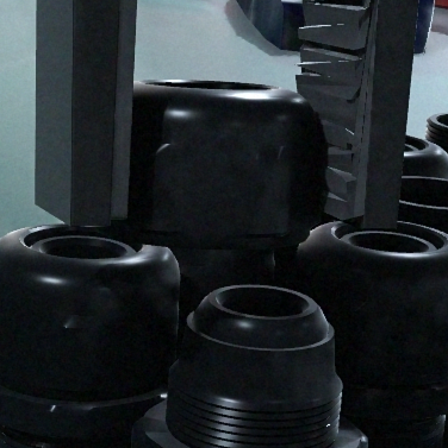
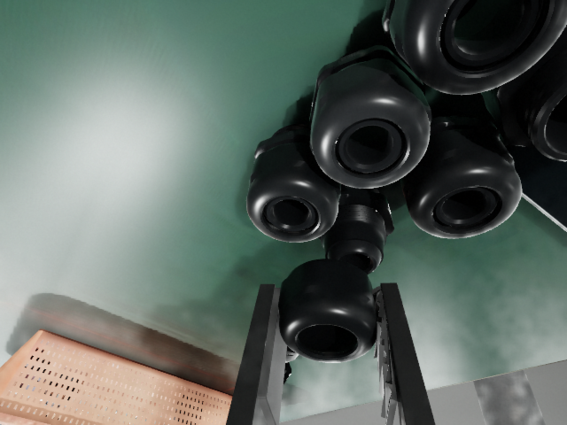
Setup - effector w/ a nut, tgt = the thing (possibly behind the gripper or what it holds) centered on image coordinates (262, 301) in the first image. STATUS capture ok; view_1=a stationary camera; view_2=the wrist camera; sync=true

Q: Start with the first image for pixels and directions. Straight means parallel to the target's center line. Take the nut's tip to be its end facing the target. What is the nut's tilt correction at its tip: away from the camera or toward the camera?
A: The tip needs 7.0° away from the camera.
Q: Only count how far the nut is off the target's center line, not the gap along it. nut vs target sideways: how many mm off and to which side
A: 12 mm, left
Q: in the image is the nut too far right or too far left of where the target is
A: too far left
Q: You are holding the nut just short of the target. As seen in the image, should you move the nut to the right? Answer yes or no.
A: Yes
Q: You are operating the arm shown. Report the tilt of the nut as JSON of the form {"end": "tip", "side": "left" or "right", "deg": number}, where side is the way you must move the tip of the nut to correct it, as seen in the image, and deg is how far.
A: {"end": "tip", "side": "left", "deg": 2.1}
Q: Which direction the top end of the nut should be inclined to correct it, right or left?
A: It should be inclined to the right.
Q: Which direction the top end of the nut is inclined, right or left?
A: It is inclined to the left.
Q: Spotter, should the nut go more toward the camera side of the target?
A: No
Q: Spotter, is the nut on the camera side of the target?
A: Yes
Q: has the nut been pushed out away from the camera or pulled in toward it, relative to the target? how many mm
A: pulled in toward the camera, 4 mm
